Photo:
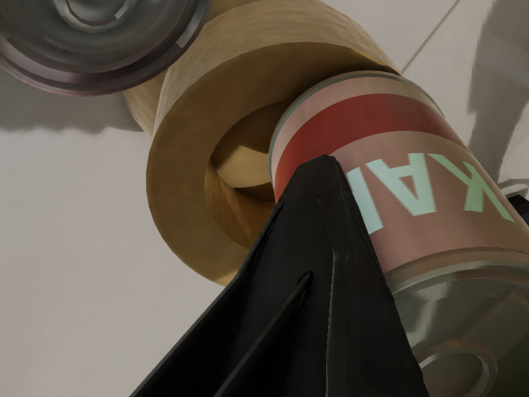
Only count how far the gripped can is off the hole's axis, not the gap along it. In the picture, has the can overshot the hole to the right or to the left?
It has overshot to the right.
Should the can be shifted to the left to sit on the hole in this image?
Yes
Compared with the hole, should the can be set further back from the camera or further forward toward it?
Further back
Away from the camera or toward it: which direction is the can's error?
Toward the camera.
